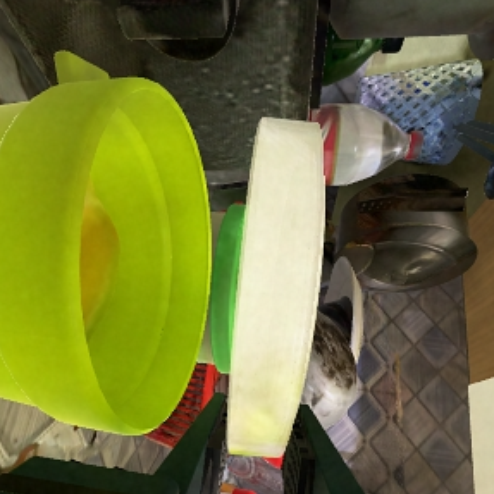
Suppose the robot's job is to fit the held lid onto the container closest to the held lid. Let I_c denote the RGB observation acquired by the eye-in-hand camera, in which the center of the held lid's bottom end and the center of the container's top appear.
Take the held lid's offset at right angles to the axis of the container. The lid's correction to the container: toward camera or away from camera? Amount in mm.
Toward camera, 16.9 mm.

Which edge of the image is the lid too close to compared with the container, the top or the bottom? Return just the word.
bottom

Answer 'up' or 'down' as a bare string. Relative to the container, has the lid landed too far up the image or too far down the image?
down

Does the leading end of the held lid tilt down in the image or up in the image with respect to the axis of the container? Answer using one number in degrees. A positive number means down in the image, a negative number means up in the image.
-1

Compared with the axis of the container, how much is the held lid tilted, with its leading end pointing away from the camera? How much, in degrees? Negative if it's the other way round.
-6

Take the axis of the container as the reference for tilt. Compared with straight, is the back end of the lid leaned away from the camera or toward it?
Away from the camera

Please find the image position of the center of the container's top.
(173, 273)

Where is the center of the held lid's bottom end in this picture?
(245, 294)

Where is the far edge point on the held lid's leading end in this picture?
(249, 292)

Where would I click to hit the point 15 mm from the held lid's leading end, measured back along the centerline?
(281, 298)

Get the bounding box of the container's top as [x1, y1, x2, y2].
[74, 80, 211, 435]

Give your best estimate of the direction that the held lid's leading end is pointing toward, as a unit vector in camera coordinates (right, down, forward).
[-0.99, -0.10, 0.09]

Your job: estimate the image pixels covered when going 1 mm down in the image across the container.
2.6

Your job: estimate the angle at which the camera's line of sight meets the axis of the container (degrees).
70

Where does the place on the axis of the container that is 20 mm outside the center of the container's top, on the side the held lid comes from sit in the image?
(223, 276)

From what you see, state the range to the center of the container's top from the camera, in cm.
13.4 cm
